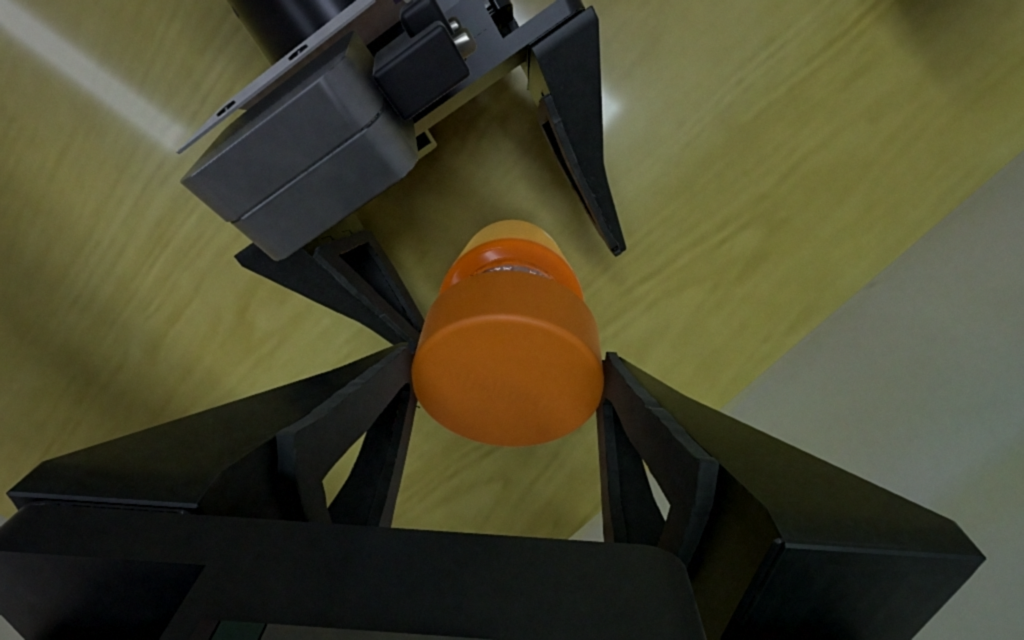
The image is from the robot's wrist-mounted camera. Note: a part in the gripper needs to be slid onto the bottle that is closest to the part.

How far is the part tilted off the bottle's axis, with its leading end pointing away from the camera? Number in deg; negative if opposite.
-23
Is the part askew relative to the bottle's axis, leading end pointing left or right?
right
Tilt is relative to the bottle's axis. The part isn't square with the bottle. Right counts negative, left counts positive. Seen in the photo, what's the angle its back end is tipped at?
2°
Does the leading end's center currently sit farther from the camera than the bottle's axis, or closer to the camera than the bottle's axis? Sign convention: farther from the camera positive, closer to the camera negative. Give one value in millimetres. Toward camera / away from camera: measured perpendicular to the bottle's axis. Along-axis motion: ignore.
+0.2
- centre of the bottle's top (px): [509, 330]
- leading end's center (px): [510, 342]
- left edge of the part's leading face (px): [424, 337]
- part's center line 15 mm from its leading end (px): [507, 381]
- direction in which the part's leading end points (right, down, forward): [0.06, -0.64, 0.77]
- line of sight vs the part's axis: 43°
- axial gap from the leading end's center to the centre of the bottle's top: 10.5 mm
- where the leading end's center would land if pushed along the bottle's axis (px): [511, 331]
